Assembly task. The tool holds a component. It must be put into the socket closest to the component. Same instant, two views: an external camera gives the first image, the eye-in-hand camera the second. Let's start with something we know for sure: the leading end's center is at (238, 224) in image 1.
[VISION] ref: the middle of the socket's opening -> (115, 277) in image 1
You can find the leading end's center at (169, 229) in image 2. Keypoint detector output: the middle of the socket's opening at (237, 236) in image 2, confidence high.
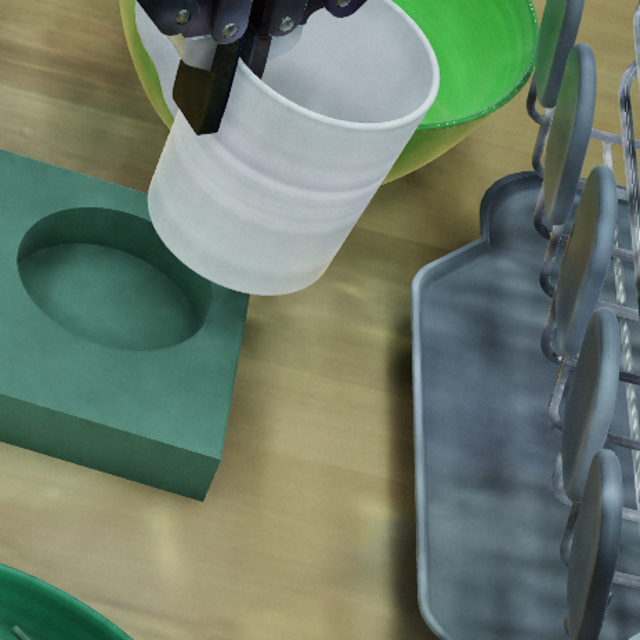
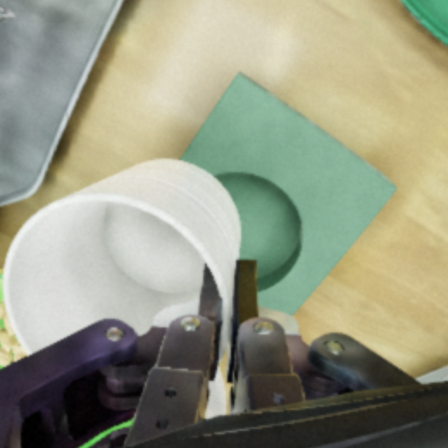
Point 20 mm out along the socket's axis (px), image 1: (131, 235)

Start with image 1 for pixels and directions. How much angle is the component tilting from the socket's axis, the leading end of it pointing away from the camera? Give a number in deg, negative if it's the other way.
1.2
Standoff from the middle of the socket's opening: 36 mm
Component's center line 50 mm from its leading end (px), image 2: (139, 271)
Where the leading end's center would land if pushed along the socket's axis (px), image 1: (208, 300)
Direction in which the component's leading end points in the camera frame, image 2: [0.16, -0.28, 0.94]
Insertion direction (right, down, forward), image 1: [-0.26, 0.69, 0.68]
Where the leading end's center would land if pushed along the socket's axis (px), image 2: (181, 204)

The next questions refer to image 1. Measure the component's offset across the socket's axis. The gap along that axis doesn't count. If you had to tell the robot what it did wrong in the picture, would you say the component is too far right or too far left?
I'd say it's too far right.

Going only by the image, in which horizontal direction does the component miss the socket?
Rightward
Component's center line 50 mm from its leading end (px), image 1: (291, 117)
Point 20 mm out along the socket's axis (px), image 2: (234, 251)

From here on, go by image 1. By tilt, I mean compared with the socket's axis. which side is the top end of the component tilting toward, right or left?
right

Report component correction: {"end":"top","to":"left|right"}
{"end":"top","to":"left"}
